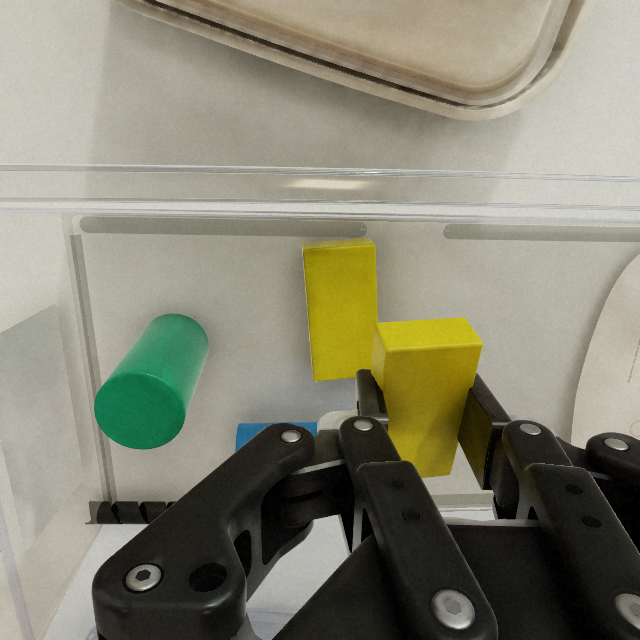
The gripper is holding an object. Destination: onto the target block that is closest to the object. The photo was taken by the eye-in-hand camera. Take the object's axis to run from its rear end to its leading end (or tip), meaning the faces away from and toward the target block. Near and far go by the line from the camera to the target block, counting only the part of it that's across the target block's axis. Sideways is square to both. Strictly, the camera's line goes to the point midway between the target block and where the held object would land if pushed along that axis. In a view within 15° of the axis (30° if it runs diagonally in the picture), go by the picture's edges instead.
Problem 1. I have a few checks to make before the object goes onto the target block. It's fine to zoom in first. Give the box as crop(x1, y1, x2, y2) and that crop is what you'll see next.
crop(270, 110, 610, 450)
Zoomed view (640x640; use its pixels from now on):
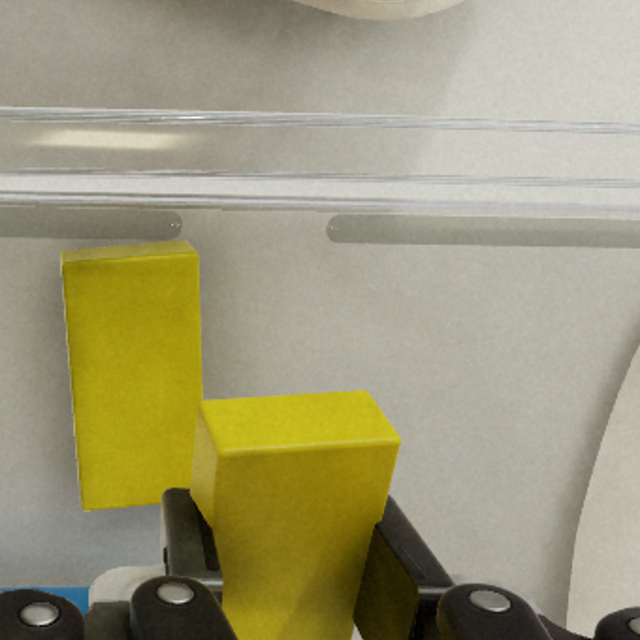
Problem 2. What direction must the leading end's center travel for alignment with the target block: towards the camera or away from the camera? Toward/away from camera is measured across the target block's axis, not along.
towards
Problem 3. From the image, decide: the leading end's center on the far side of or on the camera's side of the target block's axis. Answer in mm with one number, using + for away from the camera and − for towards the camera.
+18.2
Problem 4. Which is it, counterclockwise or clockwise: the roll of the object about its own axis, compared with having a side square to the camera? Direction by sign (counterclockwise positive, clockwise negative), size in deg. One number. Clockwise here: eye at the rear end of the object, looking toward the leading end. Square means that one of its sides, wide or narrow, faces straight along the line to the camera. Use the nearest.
-24
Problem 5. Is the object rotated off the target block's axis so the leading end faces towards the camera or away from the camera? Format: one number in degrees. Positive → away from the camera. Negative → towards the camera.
-14
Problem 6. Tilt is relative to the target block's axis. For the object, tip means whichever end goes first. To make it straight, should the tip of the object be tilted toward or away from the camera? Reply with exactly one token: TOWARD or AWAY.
AWAY
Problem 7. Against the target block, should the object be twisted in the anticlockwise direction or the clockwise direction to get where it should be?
anticlockwise
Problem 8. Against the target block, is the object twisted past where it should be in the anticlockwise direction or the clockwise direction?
clockwise
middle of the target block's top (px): (138, 388)
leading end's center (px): (262, 527)
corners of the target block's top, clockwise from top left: (60, 262), (200, 250), (207, 502), (81, 514)
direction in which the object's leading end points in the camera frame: [-0.13, -0.55, 0.82]
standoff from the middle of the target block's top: 44.5 mm
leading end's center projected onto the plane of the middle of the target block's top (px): (214, 435)
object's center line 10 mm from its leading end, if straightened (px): (277, 554)
